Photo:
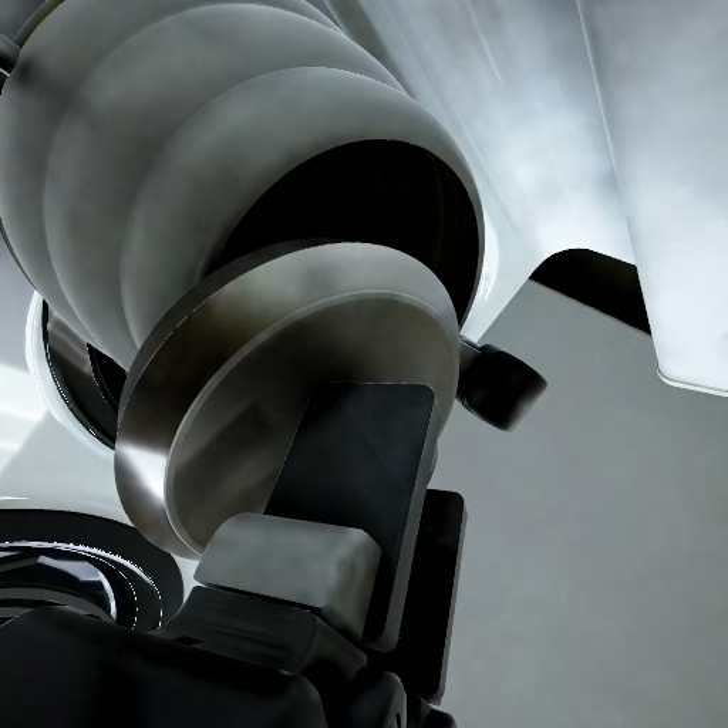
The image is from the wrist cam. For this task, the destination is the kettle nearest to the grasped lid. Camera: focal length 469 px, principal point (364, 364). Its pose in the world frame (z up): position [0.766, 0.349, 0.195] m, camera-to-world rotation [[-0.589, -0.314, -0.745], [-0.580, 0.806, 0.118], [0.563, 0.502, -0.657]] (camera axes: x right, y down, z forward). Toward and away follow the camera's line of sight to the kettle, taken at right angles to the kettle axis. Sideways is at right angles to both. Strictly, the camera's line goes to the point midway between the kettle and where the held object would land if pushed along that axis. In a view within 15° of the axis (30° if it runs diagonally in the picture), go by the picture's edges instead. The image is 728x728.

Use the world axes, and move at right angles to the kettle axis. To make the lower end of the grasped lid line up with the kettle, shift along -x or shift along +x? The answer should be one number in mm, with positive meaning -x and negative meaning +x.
5.4

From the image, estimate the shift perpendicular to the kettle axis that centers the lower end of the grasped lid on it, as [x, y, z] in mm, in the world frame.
[-5.4, -25.1, 0.0]

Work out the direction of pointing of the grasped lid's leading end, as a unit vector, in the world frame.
[-0.01, 0.00, -1.00]

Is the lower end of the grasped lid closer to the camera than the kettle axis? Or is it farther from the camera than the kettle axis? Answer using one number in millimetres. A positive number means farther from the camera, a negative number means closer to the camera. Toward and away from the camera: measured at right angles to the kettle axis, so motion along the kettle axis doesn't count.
-0.3

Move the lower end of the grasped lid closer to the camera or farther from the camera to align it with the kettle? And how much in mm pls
0.3 mm farther

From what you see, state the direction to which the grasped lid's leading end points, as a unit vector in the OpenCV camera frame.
[-0.55, -0.50, 0.66]

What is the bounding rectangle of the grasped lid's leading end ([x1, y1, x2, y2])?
[118, 237, 425, 522]

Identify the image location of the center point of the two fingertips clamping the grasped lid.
(402, 450)

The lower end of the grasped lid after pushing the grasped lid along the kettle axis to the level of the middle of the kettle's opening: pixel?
(287, 385)

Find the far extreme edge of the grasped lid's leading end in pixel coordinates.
(372, 452)

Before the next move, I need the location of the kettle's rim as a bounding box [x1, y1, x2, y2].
[201, 139, 475, 439]

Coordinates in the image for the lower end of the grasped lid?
(298, 397)

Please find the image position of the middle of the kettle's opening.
(359, 310)

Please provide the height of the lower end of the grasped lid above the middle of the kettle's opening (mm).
5.5

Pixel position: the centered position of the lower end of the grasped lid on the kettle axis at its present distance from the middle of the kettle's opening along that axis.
(372, 320)

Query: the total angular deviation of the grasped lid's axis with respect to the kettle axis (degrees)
1
